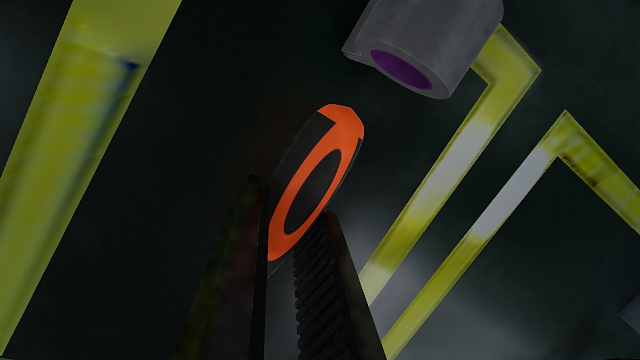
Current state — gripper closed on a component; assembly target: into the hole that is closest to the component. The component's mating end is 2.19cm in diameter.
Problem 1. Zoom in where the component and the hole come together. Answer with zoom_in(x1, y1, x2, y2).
zoom_in(220, 0, 560, 340)
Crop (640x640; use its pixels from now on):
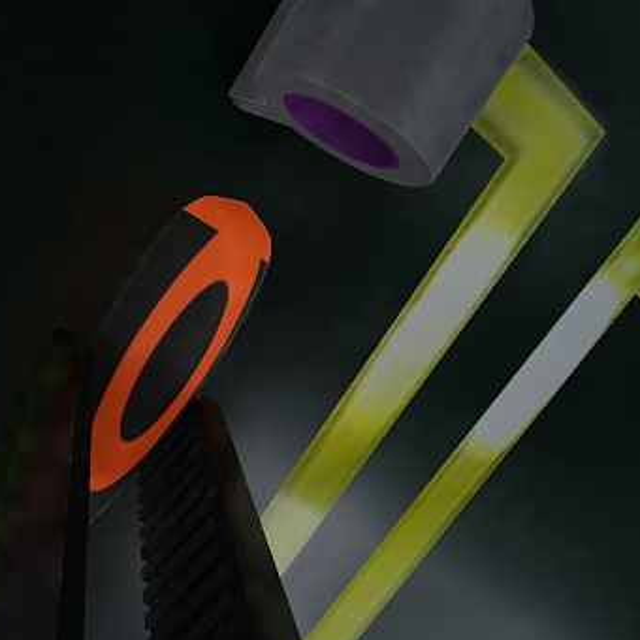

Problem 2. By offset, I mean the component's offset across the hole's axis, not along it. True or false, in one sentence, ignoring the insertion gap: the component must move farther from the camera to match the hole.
True, it must move farther from the camera.
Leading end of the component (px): [246, 202]
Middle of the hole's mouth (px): [340, 133]
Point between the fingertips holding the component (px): [117, 415]
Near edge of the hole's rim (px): [351, 119]
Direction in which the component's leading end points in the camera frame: [0.52, -0.83, -0.17]

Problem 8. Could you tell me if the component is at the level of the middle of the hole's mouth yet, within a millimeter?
No
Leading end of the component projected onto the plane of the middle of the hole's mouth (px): [310, 96]
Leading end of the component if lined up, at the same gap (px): [280, 228]
